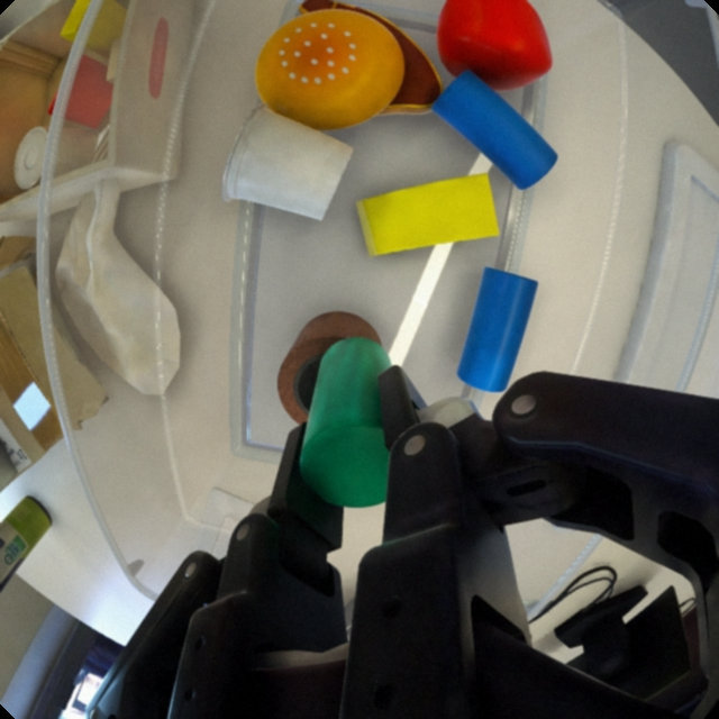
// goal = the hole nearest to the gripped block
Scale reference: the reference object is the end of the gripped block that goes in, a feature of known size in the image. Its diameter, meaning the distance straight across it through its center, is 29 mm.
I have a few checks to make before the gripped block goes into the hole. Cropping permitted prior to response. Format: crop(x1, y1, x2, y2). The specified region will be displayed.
crop(140, 210, 440, 510)
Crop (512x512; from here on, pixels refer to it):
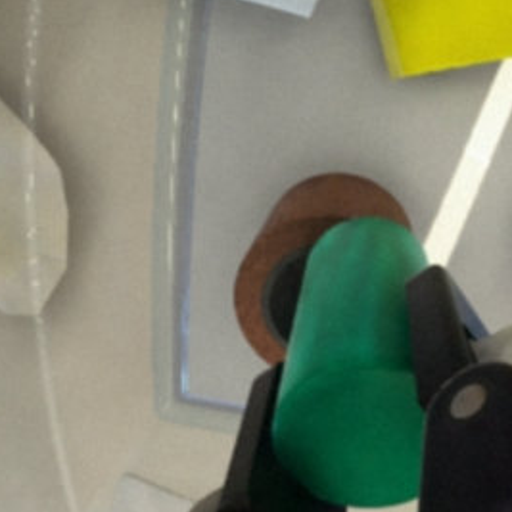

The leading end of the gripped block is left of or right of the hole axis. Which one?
Right

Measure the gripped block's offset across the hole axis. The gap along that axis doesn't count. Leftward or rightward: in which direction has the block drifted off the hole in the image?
Rightward

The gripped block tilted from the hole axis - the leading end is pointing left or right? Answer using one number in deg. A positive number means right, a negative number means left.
-0.8

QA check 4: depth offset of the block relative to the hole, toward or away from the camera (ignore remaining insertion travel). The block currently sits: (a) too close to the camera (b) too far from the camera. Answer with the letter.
a

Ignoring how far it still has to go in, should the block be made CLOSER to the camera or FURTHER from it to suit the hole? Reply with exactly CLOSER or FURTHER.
FURTHER

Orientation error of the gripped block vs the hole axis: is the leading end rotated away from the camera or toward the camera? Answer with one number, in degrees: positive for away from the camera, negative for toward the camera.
-0.9
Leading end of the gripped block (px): [368, 273]
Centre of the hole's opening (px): [328, 306]
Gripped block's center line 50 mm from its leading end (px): [368, 400]
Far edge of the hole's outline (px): [323, 358]
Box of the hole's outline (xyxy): [269, 250, 387, 358]
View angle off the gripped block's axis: 23.6°
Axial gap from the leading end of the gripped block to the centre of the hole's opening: 6.7 mm
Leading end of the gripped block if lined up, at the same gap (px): [325, 318]
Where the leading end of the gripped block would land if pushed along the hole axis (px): [368, 263]
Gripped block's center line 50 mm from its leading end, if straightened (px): [364, 395]
